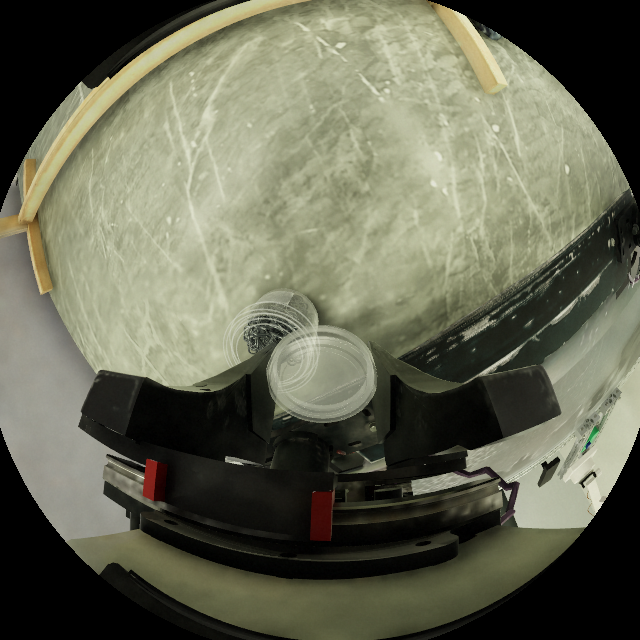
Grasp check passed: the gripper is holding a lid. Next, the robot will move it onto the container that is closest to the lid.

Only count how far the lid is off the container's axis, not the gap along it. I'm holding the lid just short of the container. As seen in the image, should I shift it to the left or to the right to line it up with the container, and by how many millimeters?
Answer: To the left, 32.2 mm
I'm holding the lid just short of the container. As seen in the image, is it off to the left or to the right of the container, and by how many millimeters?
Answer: To the right, 32.2 mm
